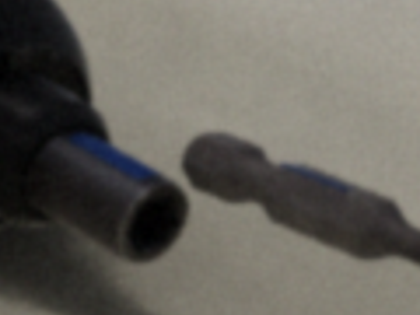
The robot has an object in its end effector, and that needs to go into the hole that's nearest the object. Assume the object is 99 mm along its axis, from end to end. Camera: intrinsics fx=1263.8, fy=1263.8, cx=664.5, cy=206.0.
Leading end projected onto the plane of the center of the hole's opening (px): (190, 150)
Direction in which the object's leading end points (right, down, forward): [-0.88, -0.32, 0.36]
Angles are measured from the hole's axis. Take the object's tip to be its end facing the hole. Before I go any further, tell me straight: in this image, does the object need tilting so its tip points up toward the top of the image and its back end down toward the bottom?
Yes
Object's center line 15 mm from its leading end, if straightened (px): (301, 212)
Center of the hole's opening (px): (155, 224)
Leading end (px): (200, 156)
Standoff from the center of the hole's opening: 1.6 mm
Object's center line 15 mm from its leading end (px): (303, 199)
